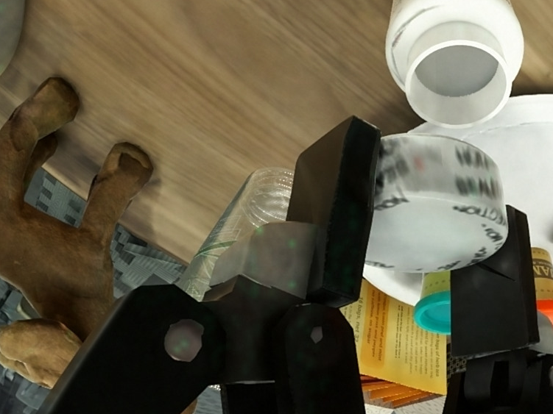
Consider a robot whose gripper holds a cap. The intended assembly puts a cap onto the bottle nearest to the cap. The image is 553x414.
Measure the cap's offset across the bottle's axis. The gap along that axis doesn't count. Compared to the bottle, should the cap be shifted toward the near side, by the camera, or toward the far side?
Toward the near side, 3 mm.
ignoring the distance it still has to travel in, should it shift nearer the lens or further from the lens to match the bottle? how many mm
nearer the lens, 3 mm
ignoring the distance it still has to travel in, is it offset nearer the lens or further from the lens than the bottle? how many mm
further from the lens, 3 mm
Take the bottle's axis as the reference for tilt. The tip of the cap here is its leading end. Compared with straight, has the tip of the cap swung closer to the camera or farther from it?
closer
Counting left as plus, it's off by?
11 mm
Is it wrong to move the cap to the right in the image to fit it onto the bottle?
No
